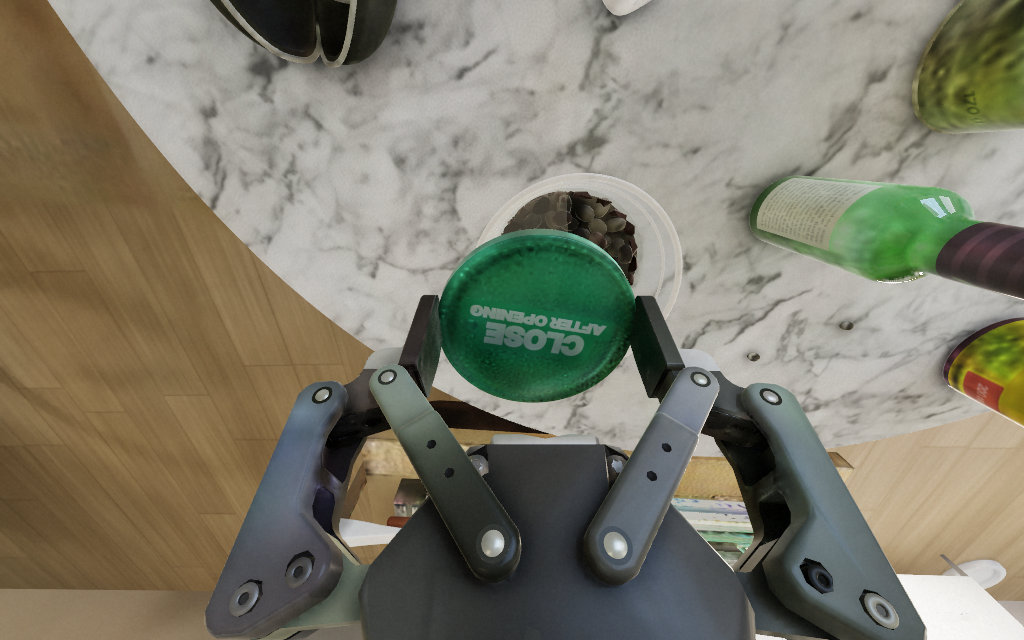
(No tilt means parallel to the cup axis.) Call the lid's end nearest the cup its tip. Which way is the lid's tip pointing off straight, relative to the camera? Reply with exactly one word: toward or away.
toward
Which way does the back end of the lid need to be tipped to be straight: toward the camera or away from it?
The back end needs to be tipped toward the camera.
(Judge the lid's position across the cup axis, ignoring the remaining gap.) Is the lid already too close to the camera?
No
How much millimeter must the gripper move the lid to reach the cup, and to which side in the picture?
21.2 mm to the right
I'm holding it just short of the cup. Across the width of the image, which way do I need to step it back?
To the right.
